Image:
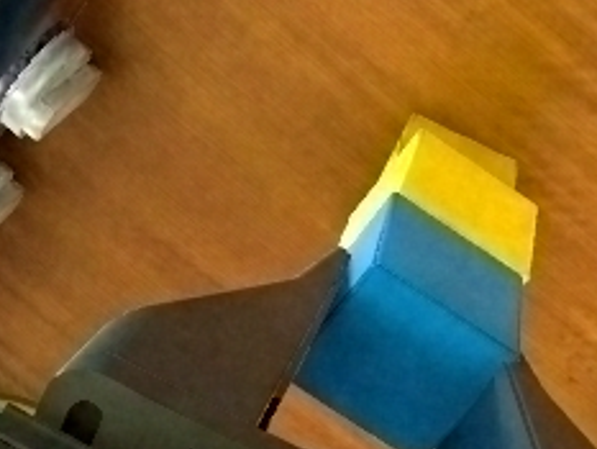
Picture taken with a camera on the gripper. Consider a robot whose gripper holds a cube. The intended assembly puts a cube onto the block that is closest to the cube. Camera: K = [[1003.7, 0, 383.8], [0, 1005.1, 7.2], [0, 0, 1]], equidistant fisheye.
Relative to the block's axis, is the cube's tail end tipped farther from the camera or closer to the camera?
closer

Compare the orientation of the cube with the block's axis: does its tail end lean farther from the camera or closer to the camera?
closer

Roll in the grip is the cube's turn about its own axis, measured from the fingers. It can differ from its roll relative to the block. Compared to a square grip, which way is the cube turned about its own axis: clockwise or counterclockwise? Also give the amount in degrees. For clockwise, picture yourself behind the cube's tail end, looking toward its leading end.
clockwise, 10°

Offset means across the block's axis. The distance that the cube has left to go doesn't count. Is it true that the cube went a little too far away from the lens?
No

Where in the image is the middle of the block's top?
(421, 285)

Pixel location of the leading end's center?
(416, 285)

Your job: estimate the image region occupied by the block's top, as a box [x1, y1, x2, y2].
[315, 188, 531, 371]

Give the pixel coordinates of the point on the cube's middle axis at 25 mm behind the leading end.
(399, 355)

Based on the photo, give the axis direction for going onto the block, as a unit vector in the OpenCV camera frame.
[0.20, -0.31, 0.93]

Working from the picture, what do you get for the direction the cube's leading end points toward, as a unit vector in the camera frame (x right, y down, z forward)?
[0.14, -0.22, 0.97]

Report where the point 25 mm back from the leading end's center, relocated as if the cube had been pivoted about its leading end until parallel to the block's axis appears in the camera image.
(390, 366)

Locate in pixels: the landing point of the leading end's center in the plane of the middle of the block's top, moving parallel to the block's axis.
(418, 277)
